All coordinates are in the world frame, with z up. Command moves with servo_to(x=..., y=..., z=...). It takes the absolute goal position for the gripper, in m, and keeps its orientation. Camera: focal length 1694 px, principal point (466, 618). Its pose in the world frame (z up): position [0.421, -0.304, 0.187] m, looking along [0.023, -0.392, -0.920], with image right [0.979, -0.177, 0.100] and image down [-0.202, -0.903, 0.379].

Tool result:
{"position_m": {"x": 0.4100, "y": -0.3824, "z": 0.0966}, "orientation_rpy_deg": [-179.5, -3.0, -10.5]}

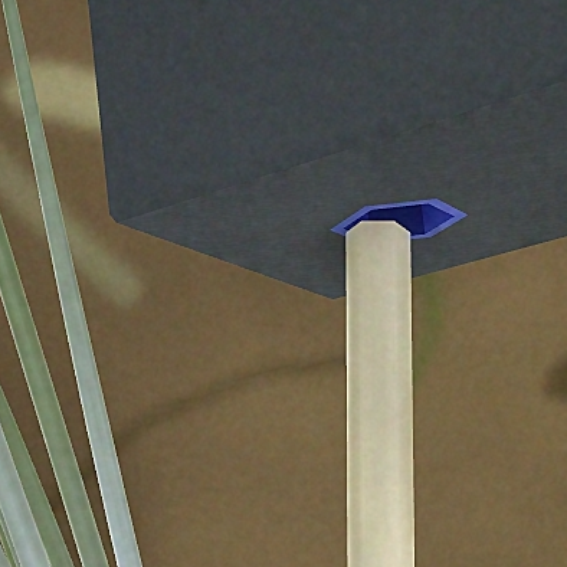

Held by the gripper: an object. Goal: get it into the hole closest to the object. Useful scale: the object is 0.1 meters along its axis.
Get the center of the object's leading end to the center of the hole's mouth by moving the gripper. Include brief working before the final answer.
Now at {"x": 0.4100, "y": -0.3824, "z": 0.0966}
Move by {"x": 0.0017, "y": 0.0004, "z": -0.0001}
x: 0.4100 + 0.0017 = 0.4117
y: -0.3824 + 0.0004 = -0.3820
z: 0.0966 - 0.0001 = 0.0965
So: servo_to(x=0.4117, y=-0.3820, z=0.0965)

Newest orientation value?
[-179.5, -3.0, -10.5]
